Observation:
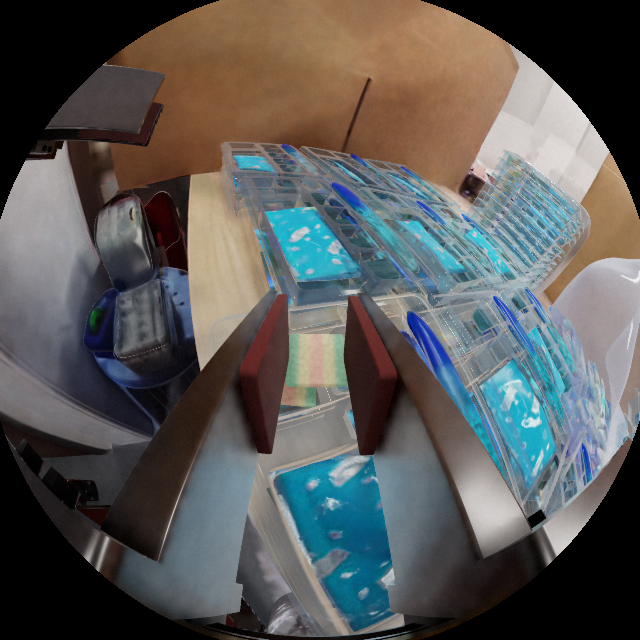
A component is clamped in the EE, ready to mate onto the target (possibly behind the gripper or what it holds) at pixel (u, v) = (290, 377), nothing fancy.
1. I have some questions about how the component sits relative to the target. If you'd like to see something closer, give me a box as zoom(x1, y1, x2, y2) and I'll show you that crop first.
zoom(230, 270, 380, 420)
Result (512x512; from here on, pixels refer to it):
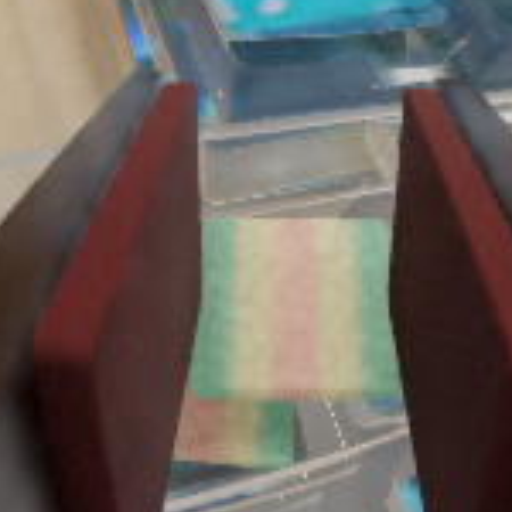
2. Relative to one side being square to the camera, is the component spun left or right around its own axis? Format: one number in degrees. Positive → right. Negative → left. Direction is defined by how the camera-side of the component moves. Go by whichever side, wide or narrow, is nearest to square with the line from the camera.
3
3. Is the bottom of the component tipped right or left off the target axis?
Right
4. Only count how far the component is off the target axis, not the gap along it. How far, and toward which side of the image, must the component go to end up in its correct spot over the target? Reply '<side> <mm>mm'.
left 6.3mm
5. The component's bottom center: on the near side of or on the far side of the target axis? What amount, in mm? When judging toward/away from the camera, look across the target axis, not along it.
5.2 mm to the far side
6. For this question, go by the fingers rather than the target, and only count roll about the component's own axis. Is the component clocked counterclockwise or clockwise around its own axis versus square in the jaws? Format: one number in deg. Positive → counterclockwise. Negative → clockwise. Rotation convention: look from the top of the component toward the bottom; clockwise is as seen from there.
1
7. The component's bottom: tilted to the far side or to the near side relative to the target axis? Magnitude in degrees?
3 degrees to the near side
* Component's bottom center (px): (294, 311)
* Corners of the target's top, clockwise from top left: (127, 269), (299, 293), (295, 466), (103, 445)
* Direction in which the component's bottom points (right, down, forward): [-0.04, 0.69, 0.73]
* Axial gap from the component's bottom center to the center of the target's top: 10.6 mm
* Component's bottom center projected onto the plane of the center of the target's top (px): (274, 350)
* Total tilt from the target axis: 13 degrees
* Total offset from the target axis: 8.2 mm
